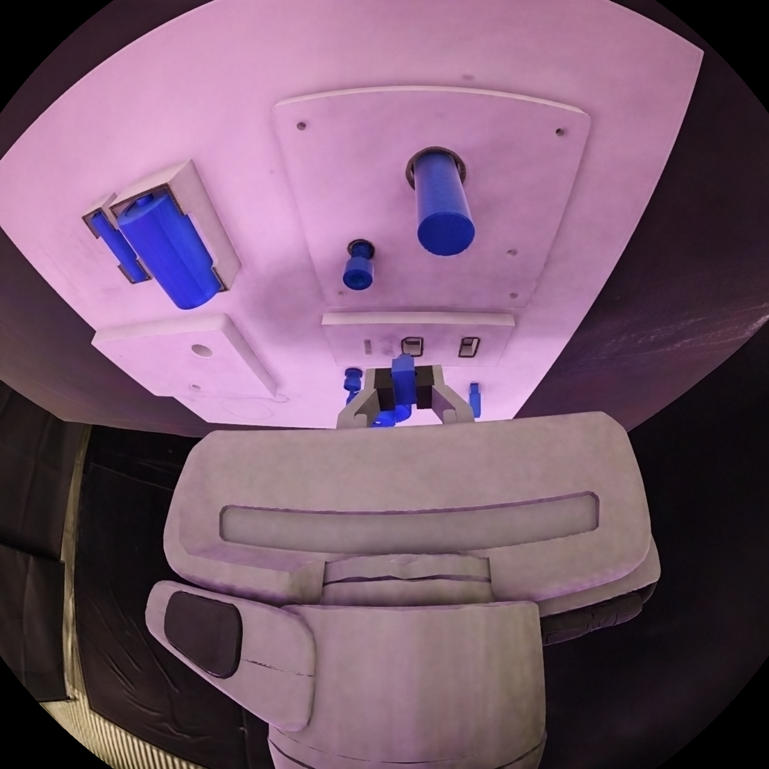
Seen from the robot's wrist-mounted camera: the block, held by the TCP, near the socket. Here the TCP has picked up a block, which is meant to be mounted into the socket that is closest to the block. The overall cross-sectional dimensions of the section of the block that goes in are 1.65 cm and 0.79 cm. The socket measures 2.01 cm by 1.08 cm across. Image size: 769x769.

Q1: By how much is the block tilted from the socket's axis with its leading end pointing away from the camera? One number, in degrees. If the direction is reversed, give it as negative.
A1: +32
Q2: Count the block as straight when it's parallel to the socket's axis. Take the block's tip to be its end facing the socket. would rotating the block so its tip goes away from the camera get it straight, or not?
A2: no
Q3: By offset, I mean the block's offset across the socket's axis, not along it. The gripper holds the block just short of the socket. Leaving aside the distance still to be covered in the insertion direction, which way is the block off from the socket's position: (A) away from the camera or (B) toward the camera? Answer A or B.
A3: B
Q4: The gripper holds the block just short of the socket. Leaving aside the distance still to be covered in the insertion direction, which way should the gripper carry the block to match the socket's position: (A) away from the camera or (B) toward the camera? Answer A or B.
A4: A
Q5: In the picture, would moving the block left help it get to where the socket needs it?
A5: No
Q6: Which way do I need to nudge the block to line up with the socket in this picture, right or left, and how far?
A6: Right, 5 mm
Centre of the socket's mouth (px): (412, 347)
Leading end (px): (404, 366)
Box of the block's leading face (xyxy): [397, 353, 412, 378]
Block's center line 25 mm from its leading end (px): (405, 387)
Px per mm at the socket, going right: 1.6
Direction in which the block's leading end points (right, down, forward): [0.05, -0.51, 0.86]
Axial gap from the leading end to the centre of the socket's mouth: 18 mm
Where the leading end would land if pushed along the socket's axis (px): (405, 341)
